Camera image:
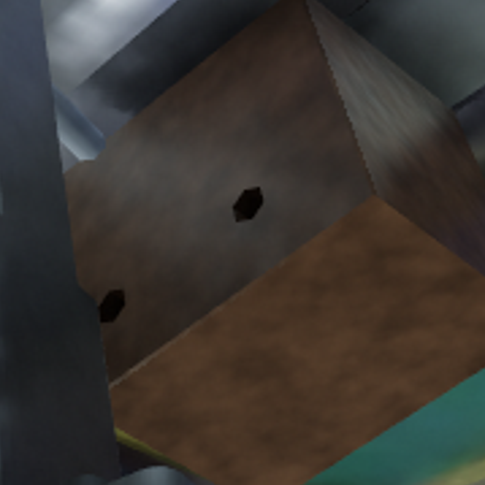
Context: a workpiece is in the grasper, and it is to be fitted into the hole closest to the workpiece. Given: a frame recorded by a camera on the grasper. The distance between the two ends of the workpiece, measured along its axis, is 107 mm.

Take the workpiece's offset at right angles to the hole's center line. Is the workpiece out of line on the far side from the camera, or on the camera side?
On the far side from the camera, 5 mm.
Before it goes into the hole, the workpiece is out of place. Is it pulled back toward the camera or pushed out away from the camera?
Pushed out
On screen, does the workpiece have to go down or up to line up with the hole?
Up
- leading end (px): [91, 147]
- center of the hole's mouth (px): [248, 204]
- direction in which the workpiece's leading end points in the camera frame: [0.57, 0.60, 0.56]
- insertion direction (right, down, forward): [0.72, 0.52, 0.47]
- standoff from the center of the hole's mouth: 22 mm
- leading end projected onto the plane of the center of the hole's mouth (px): [207, 225]
